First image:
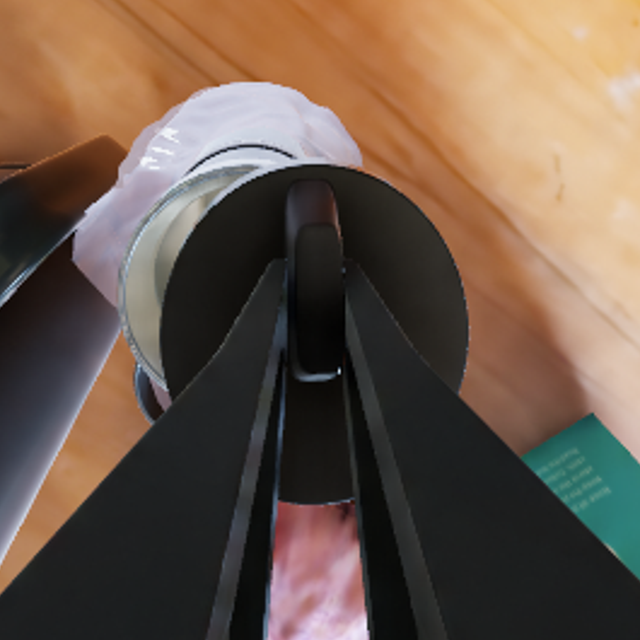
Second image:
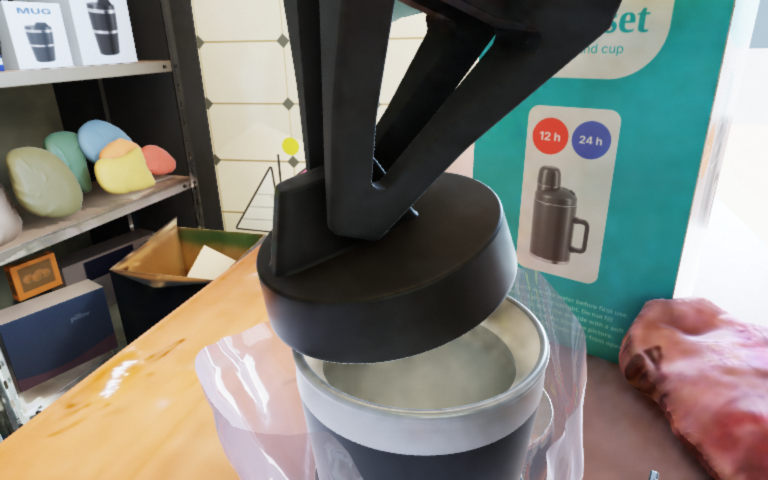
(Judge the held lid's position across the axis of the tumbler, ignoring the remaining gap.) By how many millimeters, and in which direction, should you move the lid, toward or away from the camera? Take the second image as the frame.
15.4 mm toward the camera

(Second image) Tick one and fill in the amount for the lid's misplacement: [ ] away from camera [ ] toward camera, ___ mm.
Away from camera, 15.4 mm

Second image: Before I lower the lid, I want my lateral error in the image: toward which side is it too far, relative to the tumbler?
The left.

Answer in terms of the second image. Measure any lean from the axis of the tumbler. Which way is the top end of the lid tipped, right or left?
It's tipped left.

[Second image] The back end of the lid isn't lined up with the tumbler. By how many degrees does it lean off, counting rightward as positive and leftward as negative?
-12°

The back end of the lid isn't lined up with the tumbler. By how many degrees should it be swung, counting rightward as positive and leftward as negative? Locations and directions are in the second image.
+12°

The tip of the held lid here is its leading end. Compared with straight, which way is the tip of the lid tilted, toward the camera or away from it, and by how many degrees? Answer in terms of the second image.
Away from the camera, 9°

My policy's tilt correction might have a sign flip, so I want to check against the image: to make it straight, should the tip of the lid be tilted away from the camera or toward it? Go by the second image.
The tip should be tilted toward the camera.
